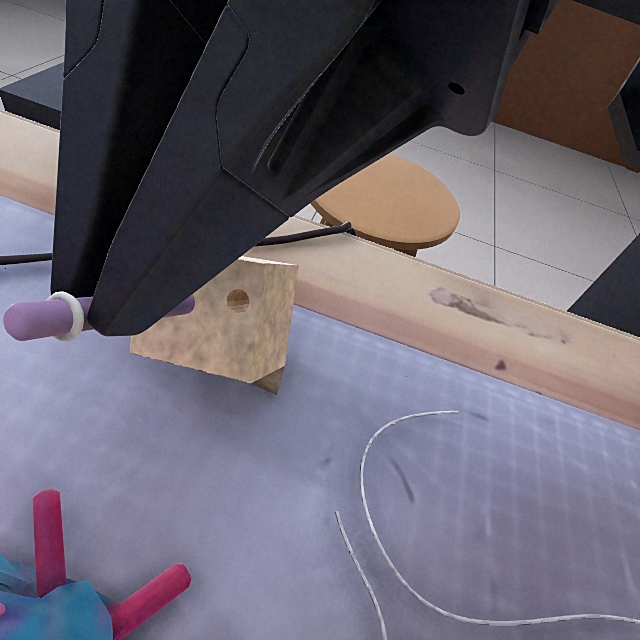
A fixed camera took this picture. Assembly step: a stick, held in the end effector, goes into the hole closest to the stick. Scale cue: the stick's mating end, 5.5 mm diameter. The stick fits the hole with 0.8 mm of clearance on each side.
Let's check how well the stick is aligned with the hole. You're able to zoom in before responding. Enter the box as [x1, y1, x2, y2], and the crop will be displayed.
[170, 240, 300, 370]
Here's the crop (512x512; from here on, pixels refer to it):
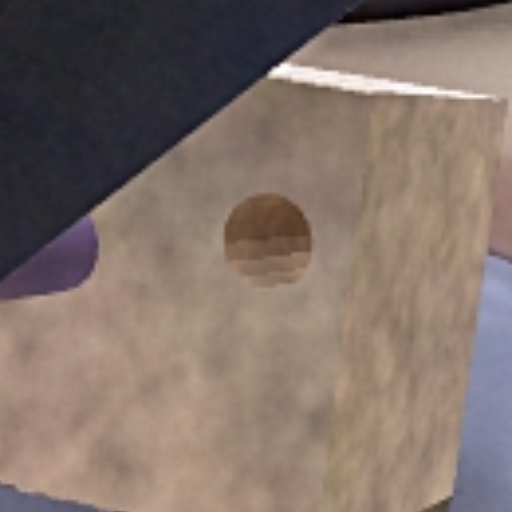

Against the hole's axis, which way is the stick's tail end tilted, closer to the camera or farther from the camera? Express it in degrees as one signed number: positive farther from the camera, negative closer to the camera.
2

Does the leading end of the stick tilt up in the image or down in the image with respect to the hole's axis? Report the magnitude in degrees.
Up, 1°

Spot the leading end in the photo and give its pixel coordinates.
(66, 242)

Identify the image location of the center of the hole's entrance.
(267, 242)

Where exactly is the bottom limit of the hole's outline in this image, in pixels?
(273, 292)

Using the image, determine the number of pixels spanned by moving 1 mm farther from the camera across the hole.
12.3

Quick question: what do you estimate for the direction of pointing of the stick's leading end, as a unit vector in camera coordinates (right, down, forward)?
[0.33, -0.12, 0.94]

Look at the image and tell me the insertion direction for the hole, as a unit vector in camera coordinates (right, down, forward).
[0.30, -0.10, 0.95]

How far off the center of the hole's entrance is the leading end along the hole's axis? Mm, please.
26.2 mm

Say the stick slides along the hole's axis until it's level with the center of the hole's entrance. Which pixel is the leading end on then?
(278, 222)
